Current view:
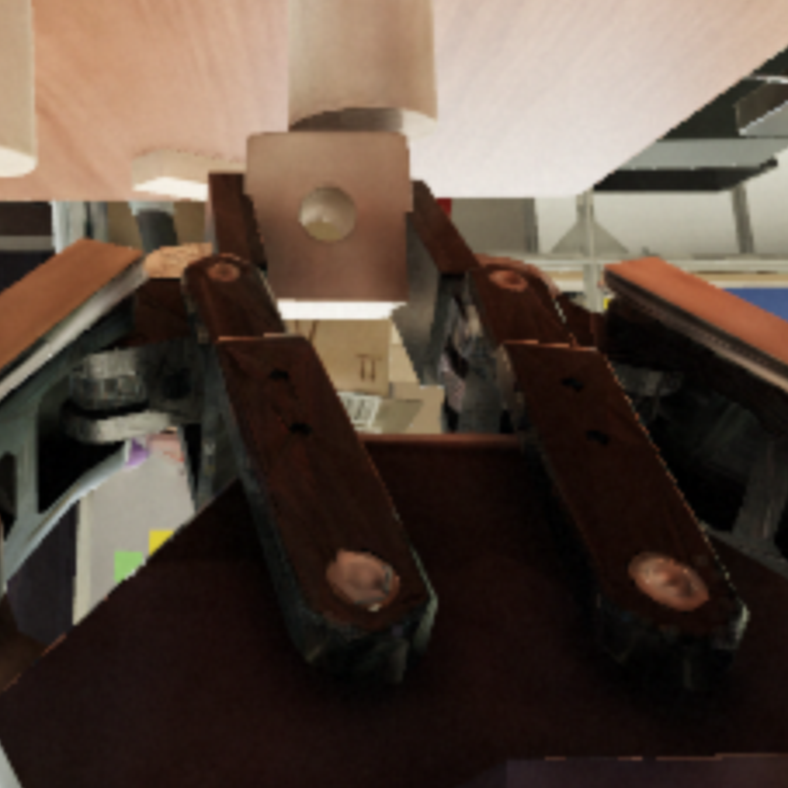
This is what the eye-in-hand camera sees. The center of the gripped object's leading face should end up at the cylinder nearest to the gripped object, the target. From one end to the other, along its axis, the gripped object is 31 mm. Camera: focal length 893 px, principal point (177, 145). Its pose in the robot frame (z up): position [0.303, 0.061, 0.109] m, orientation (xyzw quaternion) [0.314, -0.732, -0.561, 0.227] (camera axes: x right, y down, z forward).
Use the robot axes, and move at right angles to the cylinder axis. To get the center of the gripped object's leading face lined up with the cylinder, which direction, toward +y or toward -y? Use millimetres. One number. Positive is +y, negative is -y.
-7

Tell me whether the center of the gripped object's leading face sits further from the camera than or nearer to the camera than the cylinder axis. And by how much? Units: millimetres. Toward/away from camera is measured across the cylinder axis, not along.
Can't tell exactly from this view: probably between 4 mm nearer and 6 mm further. A closer look or another angle would help.

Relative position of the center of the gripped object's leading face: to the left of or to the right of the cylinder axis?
Left

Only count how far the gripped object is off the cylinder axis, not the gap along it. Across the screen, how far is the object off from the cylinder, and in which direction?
8 mm to the left

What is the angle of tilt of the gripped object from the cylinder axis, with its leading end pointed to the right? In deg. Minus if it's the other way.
0

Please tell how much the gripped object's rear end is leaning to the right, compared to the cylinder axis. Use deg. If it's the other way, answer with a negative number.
0

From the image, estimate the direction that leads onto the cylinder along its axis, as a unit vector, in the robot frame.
[0.00, 0.00, -1.00]

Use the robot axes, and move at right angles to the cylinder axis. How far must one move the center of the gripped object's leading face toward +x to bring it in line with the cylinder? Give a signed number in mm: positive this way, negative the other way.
-4

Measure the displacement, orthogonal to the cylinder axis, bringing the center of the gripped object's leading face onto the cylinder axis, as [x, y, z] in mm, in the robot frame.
[-4.2, -6.6, 0.0]

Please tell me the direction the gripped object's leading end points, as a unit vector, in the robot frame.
[-0.02, 0.01, -1.00]

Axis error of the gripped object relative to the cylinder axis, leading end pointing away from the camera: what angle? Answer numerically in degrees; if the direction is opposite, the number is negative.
1

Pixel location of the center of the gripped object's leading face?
(321, 152)

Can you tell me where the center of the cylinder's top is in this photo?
(362, 131)

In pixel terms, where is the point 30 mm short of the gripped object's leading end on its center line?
(324, 309)

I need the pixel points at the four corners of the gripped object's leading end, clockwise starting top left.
(244, 130), (409, 130), (388, 172), (248, 171)

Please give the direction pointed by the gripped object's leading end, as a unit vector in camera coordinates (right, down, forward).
[0.03, -0.96, 0.28]

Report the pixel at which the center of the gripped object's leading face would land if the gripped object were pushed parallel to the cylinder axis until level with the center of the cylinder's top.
(321, 132)

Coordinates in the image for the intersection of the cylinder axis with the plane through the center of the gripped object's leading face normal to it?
(362, 151)
